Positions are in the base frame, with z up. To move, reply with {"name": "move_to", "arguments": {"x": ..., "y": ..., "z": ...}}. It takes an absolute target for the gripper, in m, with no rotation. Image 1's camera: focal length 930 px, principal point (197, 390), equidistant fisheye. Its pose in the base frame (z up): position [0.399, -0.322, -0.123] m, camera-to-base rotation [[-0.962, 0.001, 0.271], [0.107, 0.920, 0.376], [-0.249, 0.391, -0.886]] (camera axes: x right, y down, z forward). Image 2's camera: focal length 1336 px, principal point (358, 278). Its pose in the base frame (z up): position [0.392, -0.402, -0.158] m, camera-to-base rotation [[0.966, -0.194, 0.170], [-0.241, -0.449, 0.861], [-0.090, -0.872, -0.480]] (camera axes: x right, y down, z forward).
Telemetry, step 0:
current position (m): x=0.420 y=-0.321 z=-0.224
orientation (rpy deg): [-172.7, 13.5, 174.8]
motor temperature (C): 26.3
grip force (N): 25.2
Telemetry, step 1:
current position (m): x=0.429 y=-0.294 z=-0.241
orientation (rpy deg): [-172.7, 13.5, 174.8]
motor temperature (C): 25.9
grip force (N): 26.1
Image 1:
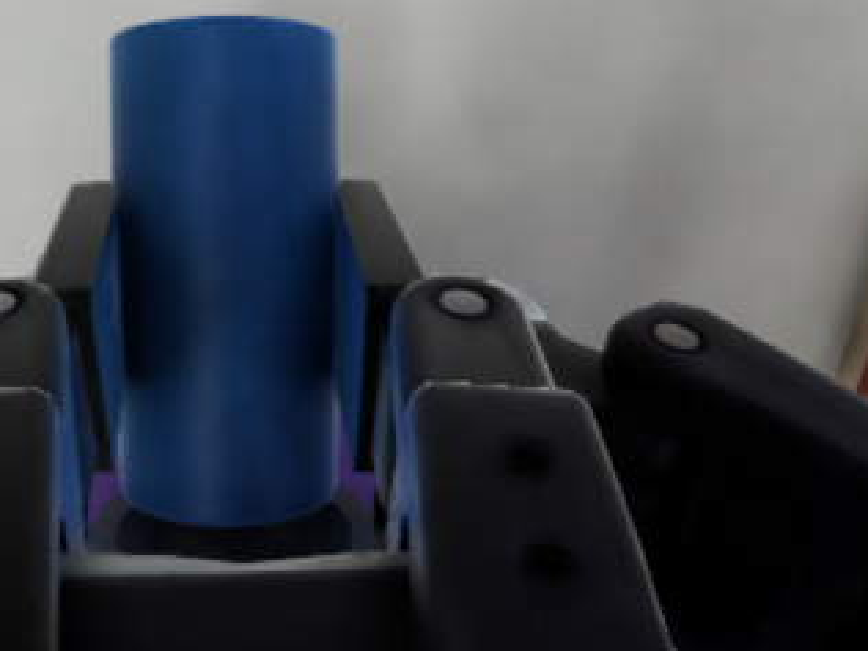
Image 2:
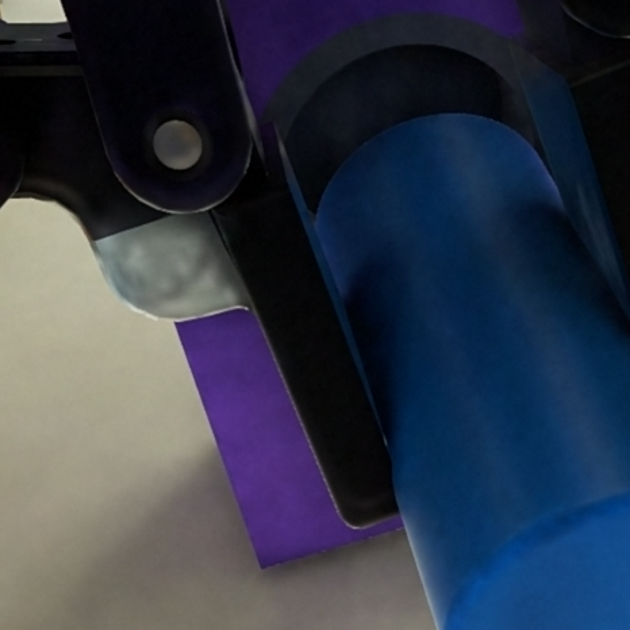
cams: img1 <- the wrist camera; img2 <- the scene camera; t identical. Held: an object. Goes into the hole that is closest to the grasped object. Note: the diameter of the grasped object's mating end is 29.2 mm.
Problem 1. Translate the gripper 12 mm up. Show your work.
Now at x=0.429 y=-0.294 z=-0.241
Move by x=0.000 y=0.000 z=0.012
x: 0.429 + 0.000 = 0.429
y: -0.294 + 0.000 = -0.294
z: -0.241 + 0.012 = -0.229
Answer: {"name": "move_to", "arguments": {"x": 0.429, "y": -0.294, "z": -0.229}}
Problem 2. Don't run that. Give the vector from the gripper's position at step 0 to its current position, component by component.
x=0.009 y=0.027 z=-0.017
